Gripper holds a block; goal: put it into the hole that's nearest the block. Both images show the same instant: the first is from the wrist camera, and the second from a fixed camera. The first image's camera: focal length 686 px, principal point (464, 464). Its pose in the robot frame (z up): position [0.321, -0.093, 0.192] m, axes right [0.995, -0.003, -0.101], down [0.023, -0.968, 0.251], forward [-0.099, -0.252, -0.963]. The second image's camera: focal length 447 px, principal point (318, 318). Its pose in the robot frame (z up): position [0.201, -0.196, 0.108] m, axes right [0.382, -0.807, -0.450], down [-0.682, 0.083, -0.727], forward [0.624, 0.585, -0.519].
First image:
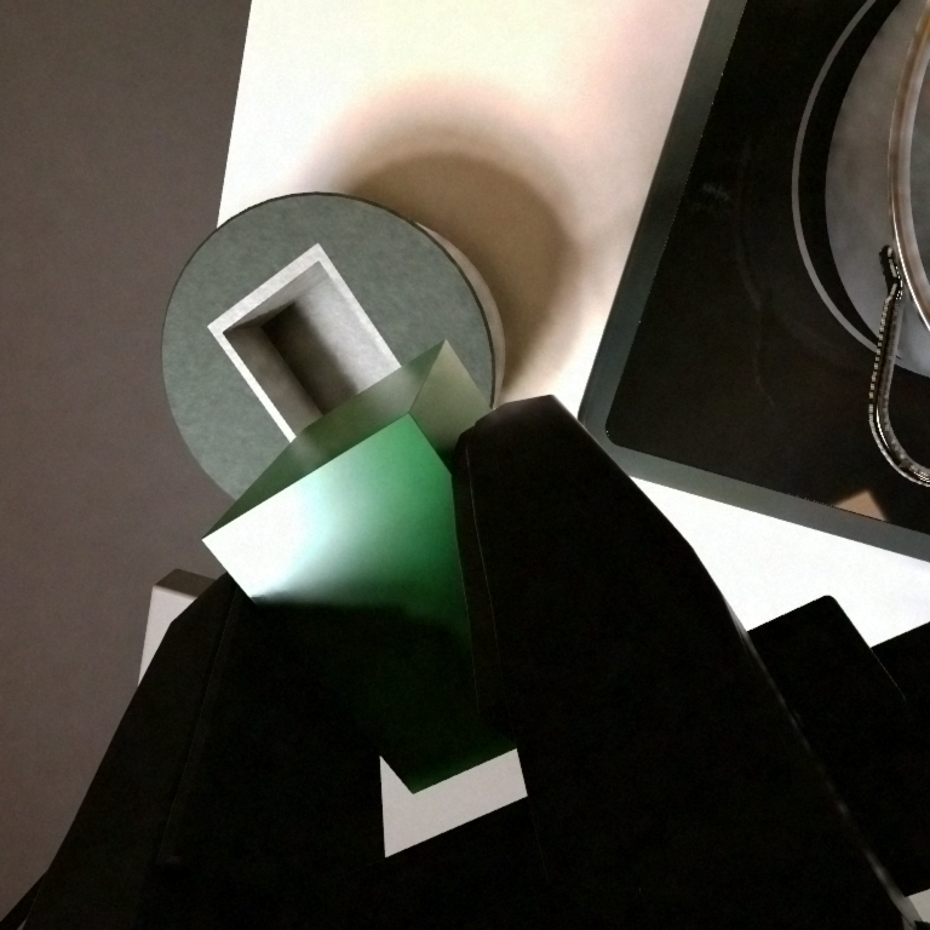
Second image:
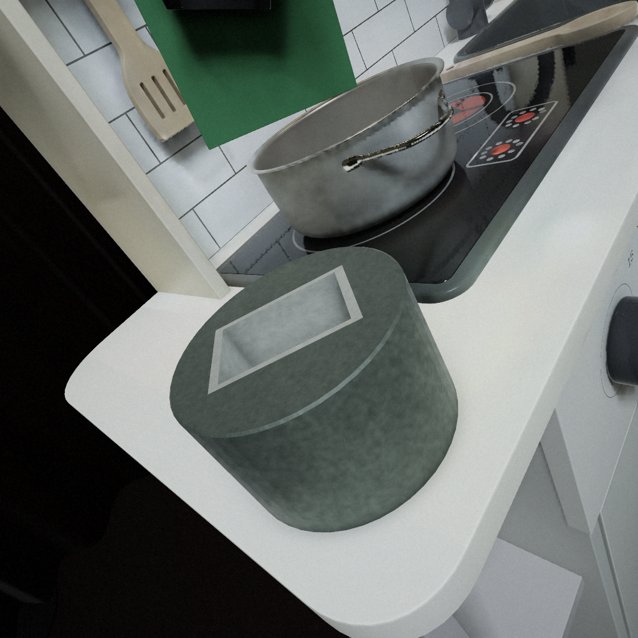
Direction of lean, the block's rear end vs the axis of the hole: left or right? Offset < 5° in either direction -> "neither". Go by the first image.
neither
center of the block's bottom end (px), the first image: (444, 489)
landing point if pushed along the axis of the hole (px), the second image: (351, 251)
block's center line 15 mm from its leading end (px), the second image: (255, 47)
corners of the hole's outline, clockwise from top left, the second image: (223, 329), (334, 272), (351, 318), (217, 385)
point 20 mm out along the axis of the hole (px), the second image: (242, 270)
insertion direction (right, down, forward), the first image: [0.10, -0.25, 0.96]

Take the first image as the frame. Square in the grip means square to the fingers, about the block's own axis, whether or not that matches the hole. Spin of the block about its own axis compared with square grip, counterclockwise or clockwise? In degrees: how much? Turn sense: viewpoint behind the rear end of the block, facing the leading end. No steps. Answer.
1.1° clockwise
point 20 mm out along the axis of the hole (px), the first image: (292, 388)

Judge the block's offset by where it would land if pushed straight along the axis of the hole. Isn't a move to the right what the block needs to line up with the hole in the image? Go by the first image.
No
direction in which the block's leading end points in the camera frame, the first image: [0.07, -0.36, 0.93]

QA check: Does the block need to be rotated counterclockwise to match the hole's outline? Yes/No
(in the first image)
Yes

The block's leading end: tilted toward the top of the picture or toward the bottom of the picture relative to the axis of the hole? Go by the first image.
up

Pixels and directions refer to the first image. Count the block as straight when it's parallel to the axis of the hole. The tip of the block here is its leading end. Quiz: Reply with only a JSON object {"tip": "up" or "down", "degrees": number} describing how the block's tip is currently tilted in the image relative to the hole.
{"tip": "up", "degrees": 6.4}
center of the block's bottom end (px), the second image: (279, 109)
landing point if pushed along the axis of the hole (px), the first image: (471, 428)
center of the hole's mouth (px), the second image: (279, 324)
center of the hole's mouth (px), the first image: (323, 375)
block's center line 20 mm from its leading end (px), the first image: (429, 551)

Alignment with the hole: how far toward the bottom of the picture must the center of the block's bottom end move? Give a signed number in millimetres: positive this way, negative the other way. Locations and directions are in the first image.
-11

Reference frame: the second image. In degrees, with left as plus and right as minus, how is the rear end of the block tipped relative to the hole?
-6.1°

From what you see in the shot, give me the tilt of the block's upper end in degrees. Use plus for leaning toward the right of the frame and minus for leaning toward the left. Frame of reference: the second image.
6.1°

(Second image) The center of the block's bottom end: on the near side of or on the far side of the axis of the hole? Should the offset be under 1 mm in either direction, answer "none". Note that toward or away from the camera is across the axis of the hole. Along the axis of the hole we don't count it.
far side
